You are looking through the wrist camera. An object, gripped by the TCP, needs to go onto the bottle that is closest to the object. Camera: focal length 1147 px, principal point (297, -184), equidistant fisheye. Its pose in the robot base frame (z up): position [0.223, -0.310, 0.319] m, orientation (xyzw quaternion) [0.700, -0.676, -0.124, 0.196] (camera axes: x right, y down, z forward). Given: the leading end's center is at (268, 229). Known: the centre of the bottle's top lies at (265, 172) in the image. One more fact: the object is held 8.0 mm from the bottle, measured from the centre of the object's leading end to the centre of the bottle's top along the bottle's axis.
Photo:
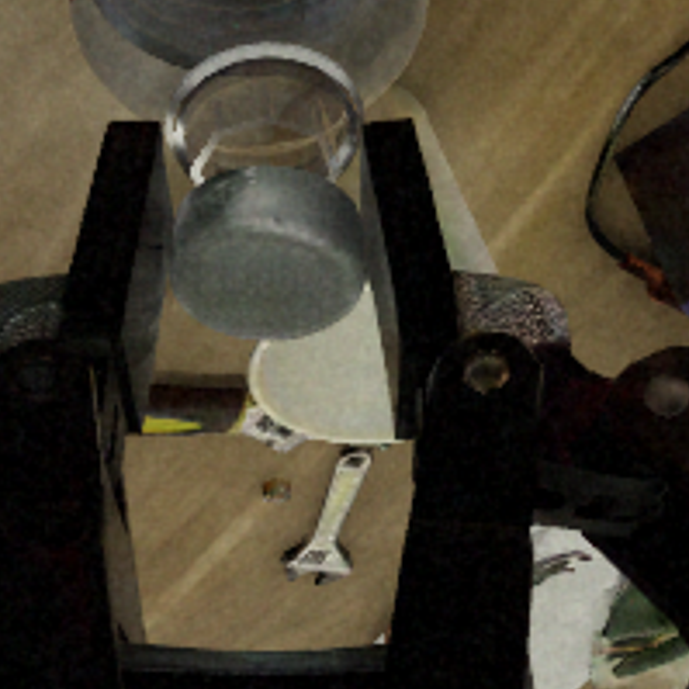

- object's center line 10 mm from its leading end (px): (269, 286)
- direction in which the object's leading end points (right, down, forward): [-0.03, -0.49, 0.87]
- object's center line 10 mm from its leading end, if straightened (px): (273, 283)
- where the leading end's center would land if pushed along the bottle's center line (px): (264, 188)
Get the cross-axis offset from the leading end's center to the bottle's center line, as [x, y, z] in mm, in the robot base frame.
[3.4, -0.1, 0.0]
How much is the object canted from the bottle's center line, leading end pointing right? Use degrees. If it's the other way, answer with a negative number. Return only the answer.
3.8
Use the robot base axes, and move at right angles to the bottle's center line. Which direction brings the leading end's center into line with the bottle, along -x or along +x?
+x
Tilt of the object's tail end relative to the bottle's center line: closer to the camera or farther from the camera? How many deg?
farther, 3.0°
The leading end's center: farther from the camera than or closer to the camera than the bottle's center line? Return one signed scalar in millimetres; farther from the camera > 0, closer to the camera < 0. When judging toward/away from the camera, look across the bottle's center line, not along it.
3.3
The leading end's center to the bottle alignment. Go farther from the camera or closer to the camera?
closer
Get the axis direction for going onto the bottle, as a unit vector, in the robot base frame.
[0.00, 0.00, -1.00]
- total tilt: 4.8°
